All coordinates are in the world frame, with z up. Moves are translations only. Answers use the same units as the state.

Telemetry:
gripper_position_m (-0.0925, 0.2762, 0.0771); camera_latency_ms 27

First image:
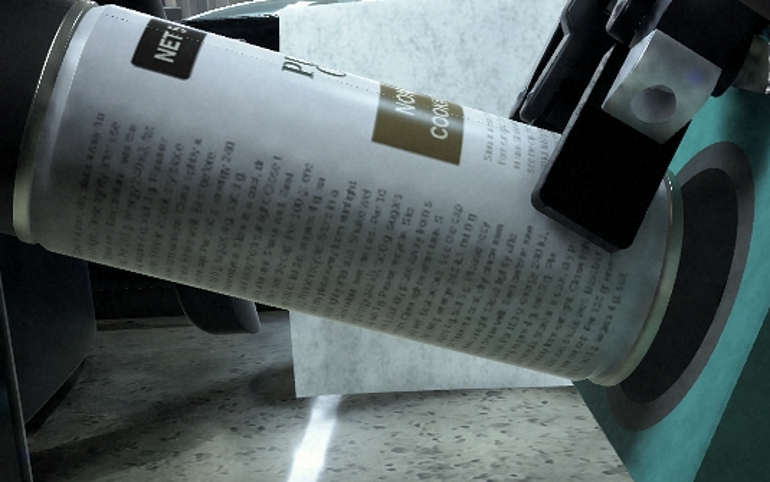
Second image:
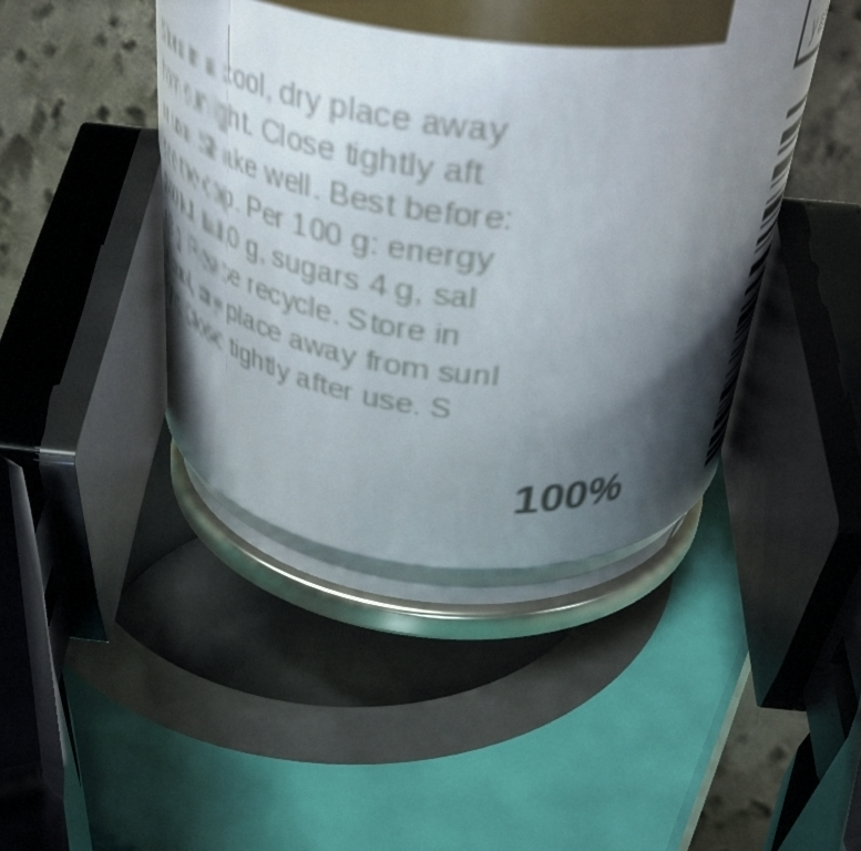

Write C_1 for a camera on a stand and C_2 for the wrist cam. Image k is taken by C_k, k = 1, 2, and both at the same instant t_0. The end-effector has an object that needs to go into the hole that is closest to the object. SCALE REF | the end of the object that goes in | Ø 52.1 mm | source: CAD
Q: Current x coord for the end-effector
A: -0.0925 m
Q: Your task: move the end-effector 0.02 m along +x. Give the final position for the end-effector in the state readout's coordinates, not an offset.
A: (-0.0725, 0.2762, 0.0771)
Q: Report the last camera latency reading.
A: 27 ms
